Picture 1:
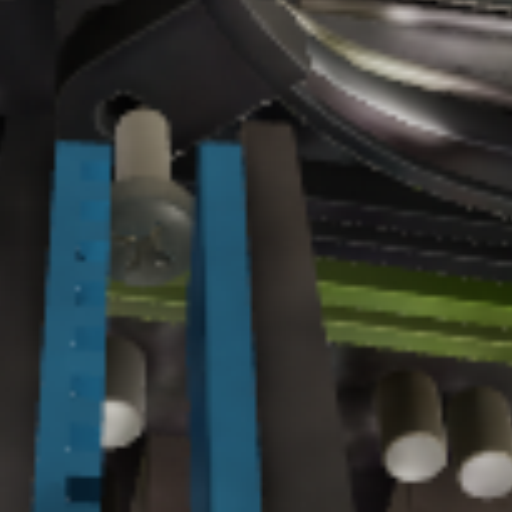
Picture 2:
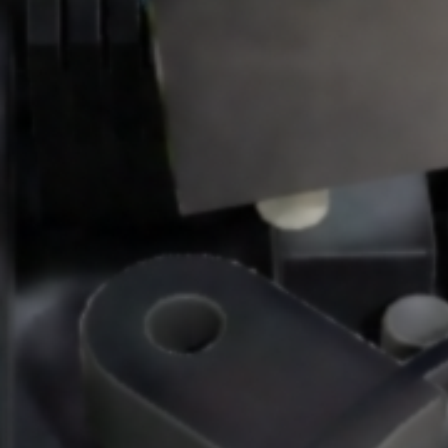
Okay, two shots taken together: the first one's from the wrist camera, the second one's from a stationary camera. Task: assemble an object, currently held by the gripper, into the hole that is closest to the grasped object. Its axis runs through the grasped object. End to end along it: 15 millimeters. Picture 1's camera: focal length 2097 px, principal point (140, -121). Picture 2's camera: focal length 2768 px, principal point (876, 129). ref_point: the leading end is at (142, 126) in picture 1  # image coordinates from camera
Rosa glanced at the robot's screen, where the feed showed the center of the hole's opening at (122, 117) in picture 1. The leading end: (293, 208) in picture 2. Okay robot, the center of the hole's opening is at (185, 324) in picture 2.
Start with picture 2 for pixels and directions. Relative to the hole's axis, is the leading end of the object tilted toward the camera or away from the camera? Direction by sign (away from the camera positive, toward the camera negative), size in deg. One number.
+1
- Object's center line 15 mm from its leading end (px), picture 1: (143, 246)
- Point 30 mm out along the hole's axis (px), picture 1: (118, 355)
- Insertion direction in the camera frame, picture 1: [0.00, -0.46, 0.89]
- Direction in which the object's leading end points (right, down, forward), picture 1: [-0.01, -0.46, 0.89]
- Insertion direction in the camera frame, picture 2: [-0.16, 0.72, 0.68]
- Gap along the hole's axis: 10 mm
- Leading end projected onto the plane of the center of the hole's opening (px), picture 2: (291, 327)
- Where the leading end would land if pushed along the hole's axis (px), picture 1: (142, 57)
